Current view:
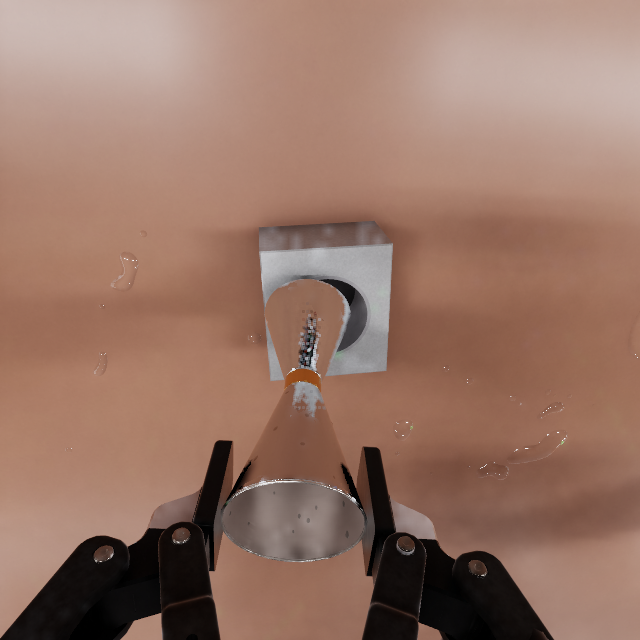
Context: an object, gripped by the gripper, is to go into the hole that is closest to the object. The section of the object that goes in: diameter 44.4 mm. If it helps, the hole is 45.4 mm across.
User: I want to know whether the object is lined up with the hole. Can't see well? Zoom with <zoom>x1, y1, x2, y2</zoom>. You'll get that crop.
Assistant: <zoom>130, 210, 490, 570</zoom>
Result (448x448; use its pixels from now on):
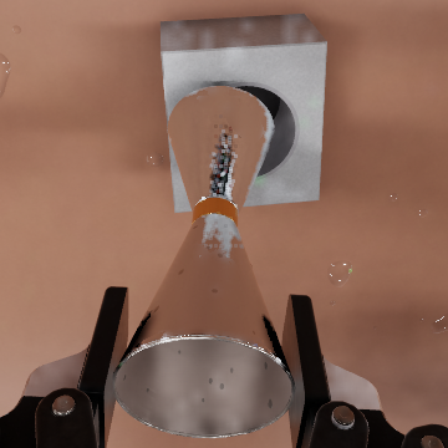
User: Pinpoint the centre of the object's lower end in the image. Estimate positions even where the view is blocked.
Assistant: [221, 130]
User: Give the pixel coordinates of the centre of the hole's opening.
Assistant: [243, 134]
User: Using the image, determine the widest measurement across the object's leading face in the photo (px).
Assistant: 106 px
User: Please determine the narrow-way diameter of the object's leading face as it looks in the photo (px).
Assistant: 86 px
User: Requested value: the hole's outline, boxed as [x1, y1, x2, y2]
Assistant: [191, 86, 295, 179]
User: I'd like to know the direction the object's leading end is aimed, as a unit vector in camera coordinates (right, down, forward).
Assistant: [0.02, -0.59, 0.81]
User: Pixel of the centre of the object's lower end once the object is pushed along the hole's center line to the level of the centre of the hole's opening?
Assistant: [219, 124]
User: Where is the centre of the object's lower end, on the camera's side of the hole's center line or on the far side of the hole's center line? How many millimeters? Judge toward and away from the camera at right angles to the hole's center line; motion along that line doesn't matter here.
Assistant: Camera's side, 8 mm
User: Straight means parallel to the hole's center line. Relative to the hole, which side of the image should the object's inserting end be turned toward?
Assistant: Left
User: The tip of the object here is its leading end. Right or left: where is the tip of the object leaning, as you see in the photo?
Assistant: right
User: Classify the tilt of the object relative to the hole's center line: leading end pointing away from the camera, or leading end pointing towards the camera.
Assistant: Towards
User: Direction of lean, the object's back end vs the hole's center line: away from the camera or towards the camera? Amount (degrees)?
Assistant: Away, 7°
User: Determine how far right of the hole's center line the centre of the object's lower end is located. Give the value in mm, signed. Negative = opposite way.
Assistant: -9
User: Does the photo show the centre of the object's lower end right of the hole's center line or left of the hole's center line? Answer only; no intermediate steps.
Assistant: Left
